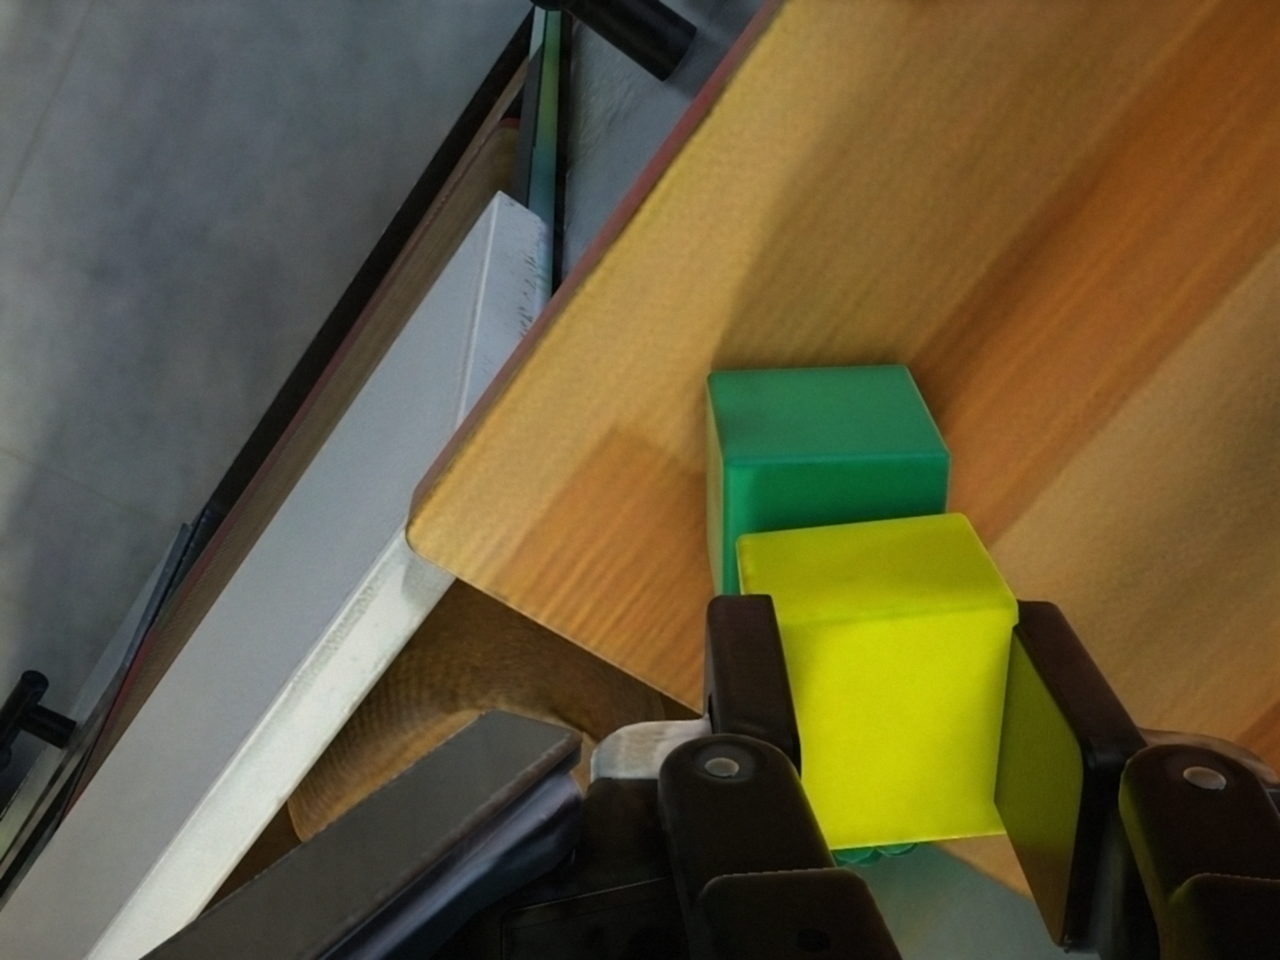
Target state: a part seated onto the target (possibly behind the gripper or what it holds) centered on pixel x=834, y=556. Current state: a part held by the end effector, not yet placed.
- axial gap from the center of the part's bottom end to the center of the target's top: 6.1 mm
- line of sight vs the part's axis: 25°

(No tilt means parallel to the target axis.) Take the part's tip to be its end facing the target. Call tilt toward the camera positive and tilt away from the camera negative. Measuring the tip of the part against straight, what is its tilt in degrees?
-10°

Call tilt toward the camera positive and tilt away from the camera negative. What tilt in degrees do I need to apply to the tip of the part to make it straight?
+10°
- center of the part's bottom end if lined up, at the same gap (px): [841, 580]
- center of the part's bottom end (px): [857, 626]

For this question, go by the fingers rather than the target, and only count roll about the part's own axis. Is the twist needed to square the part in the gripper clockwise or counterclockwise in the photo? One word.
clockwise

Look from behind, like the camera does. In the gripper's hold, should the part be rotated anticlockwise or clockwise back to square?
It should be rotated clockwise by 8 degrees.

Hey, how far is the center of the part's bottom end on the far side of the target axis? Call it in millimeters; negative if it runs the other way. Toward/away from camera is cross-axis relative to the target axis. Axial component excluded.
7.5

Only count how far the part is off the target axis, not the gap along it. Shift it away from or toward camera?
Toward
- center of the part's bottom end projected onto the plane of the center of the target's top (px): [849, 601]
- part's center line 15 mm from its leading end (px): [873, 676]
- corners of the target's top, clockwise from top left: [725, 462], [952, 453], [935, 643], [724, 651]

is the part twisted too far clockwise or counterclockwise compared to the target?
counterclockwise

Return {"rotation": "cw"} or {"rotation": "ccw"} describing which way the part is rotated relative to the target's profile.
{"rotation": "ccw"}
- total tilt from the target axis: 10°
